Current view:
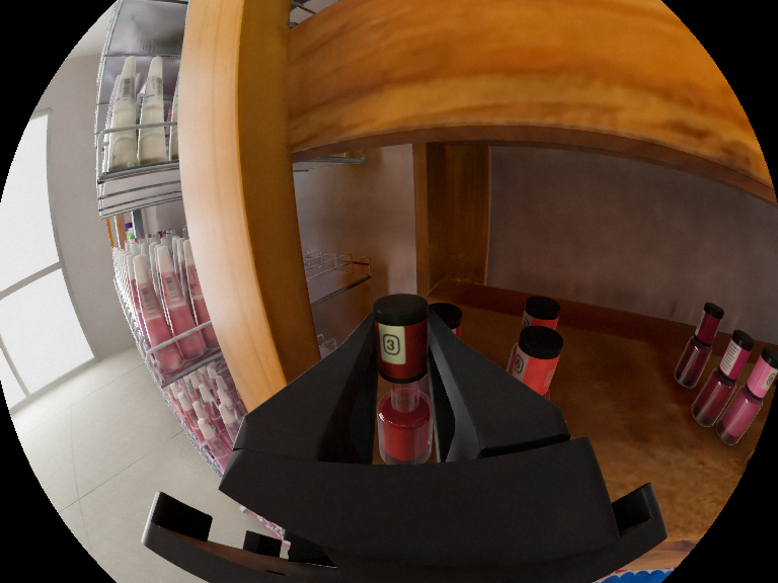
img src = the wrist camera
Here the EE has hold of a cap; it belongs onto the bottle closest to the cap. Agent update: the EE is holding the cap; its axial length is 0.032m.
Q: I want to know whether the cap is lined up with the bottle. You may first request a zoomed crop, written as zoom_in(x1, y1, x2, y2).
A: zoom_in(310, 280, 470, 440)
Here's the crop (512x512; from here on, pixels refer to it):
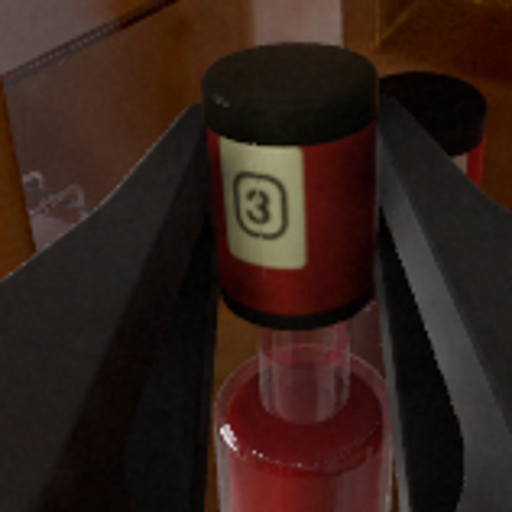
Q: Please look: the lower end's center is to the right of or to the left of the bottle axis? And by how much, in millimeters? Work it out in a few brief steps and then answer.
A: Lower end at [298, 283], bottle at [303, 337]
Gap along the axis ≈ 8.7 mm
Pushed straight on, it lands at [299, 330]
Its miss has a component of 4.5 px to the left
Scale that way ≈ 7.0 px/mm
Offset = 4.5 / 7.0 = 0.6 mm
=> 0.6 mm left
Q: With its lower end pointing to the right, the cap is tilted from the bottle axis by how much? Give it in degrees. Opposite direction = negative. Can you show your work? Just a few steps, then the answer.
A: Lower end at [298, 283]
30 mm back along its center line: [289, 82]
If it were straight, that would be at [293, 90]
The difference has a component of 4.2 px to the left
At about 8.17 px/mm, that's 4.2 / 8.17 = 0.5 mm
Its top leans asin(0.5 / 30) = 1° that way, so its lower end points to the right
=> +1
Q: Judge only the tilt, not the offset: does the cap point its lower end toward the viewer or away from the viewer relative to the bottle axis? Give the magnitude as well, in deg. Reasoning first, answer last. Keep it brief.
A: If it were straight, the cap would be seen about 51° from end-on
It's seen about 55° from end-on
Its top leans 55 - 51 = 4° away from the viewer, so its lower end points toward the viewer
=> 4° toward
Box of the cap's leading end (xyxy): [219, 243, 376, 330]
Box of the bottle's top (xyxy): [258, 308, 349, 369]
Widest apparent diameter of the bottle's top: 92 px
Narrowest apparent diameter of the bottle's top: 60 px
